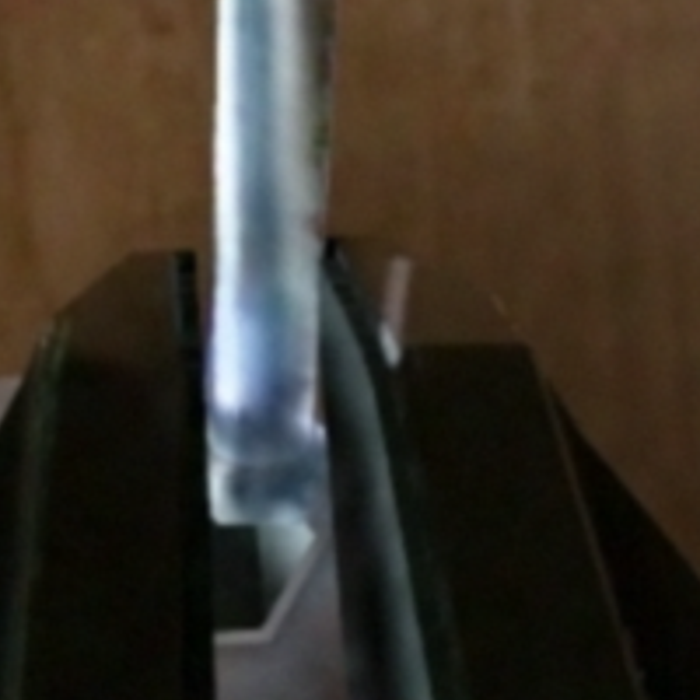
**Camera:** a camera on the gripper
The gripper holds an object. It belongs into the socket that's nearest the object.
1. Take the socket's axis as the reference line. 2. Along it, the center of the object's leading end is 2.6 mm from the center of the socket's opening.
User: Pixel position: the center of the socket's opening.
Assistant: (197, 543)
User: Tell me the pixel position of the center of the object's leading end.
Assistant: (256, 484)
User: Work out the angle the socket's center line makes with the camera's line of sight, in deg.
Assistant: 40°
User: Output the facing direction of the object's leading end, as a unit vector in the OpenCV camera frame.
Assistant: [-0.03, 0.92, 0.39]
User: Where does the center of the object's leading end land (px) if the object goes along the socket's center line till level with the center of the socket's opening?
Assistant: (258, 508)
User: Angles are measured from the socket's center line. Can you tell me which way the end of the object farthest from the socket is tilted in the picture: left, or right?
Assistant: Right
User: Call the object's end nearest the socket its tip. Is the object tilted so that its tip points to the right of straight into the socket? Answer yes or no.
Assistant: no
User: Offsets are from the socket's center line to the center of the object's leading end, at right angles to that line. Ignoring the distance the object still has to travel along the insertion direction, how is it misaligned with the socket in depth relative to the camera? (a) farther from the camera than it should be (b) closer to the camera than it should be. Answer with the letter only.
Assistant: a
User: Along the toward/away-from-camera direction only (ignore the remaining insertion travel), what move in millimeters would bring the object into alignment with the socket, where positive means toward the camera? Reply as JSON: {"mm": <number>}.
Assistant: {"mm": 2.6}
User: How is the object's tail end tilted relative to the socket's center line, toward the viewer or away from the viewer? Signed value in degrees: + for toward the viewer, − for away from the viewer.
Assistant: -12
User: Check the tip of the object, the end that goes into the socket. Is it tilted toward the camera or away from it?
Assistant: Toward the camera
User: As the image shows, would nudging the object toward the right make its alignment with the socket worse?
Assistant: Yes
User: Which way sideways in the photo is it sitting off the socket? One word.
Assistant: right
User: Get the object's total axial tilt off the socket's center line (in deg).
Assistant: 14°
